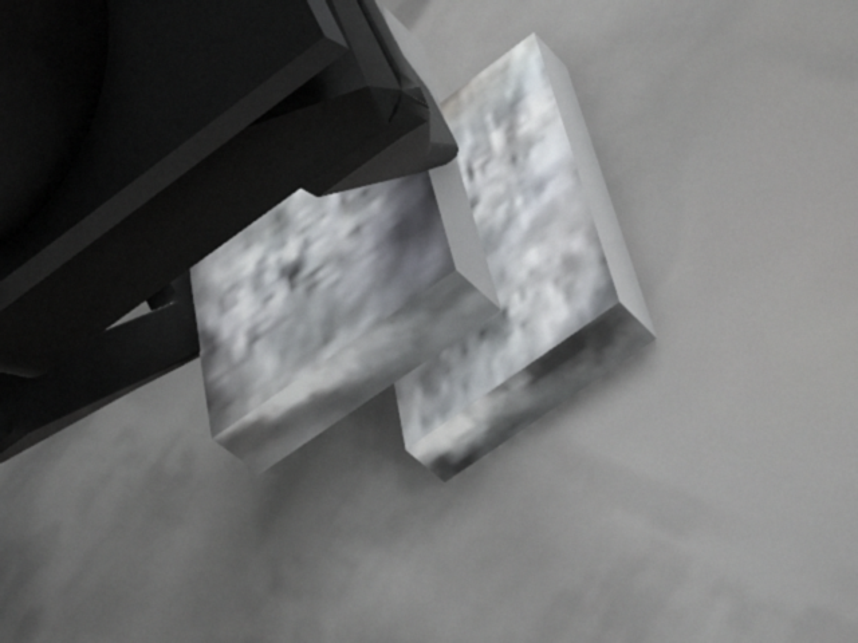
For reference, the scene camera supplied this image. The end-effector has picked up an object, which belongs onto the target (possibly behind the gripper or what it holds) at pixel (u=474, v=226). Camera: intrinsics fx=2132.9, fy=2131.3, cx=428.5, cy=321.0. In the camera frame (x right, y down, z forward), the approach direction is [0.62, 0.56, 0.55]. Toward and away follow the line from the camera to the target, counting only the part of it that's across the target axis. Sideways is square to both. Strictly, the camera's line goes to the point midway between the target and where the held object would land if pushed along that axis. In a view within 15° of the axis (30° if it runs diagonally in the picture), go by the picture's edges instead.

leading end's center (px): (345, 248)
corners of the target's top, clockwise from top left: (354, 166), (535, 30), (622, 301), (404, 452)
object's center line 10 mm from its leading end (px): (308, 217)
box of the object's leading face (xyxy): [215, 44, 501, 473]
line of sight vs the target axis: 58°
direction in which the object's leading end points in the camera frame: [0.60, 0.51, 0.62]
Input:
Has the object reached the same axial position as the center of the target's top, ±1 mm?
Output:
no
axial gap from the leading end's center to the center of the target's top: 8 mm
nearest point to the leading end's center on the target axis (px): (445, 199)
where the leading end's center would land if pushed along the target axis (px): (373, 273)
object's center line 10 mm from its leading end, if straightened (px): (307, 214)
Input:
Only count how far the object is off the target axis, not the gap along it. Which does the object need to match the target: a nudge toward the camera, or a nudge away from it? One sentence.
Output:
It needs a nudge toward the camera.
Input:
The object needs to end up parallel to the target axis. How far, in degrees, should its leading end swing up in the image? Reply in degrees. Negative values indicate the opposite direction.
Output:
-1
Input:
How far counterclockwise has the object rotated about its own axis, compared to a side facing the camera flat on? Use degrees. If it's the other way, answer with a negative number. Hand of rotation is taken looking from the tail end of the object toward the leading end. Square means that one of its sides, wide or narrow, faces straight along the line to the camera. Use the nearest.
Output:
-23
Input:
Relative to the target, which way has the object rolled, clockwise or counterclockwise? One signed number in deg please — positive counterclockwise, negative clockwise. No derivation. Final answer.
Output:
0
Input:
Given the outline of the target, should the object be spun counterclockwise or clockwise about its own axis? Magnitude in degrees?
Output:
0°
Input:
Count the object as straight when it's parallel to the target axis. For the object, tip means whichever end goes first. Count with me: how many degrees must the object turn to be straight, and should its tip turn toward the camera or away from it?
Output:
5 degrees, toward the camera.
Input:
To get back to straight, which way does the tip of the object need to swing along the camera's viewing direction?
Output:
Toward the camera
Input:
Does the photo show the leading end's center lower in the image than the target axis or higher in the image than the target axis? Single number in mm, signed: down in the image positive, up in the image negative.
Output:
18
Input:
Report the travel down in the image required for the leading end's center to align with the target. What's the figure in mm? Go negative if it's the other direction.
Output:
-18
